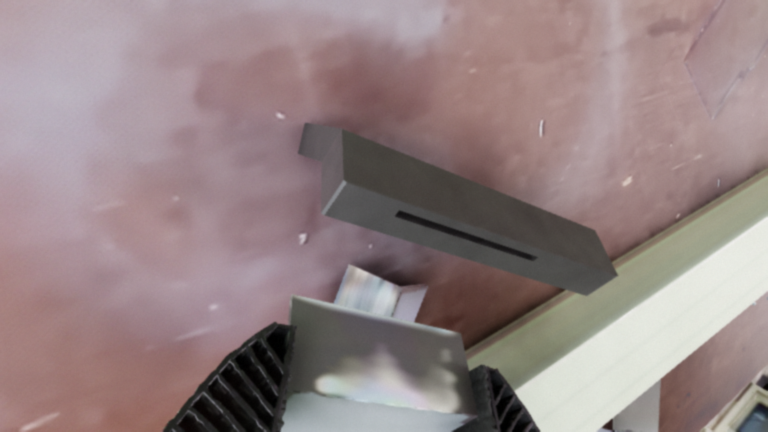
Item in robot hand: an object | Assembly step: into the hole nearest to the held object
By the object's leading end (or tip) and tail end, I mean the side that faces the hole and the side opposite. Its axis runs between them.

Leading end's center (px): (382, 316)
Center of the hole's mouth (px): (471, 238)
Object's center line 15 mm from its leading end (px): (386, 364)
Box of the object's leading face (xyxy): [289, 293, 460, 335]
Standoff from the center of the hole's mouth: 24 mm
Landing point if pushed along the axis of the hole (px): (376, 251)
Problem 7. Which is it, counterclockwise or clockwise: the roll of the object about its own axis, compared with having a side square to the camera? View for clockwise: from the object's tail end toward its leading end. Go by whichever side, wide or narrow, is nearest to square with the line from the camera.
Clockwise
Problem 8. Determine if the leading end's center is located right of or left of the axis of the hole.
Left
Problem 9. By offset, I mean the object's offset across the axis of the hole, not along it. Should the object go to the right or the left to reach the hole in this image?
The right
